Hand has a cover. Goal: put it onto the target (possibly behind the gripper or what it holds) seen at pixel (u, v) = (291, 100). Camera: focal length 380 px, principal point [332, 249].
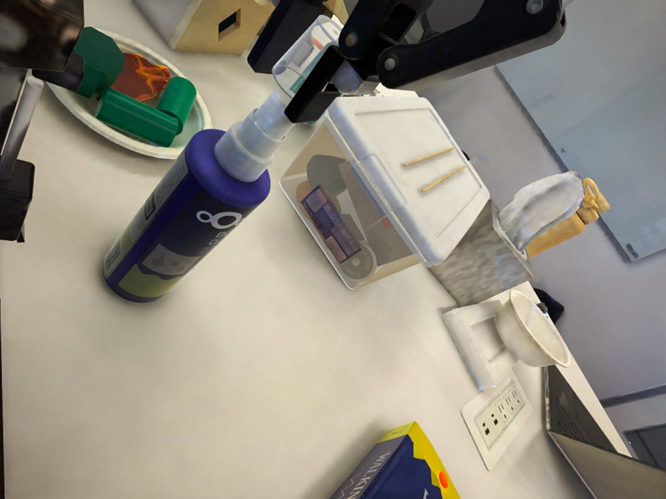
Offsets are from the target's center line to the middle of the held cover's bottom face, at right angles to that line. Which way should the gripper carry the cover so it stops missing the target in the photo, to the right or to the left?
It should carry it to the right.
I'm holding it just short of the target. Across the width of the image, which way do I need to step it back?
To the right.
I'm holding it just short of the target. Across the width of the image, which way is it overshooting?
To the left.
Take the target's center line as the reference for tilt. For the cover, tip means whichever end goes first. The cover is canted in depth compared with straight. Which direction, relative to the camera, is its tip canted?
Away from the camera
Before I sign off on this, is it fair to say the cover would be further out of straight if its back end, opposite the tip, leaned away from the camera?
No
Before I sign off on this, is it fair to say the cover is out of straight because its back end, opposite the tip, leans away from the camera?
No
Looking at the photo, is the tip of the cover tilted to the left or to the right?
To the right.
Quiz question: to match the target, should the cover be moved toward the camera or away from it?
Toward it
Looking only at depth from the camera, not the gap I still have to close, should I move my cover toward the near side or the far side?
Toward the near side.
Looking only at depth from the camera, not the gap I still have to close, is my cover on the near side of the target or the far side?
It's on the far side.
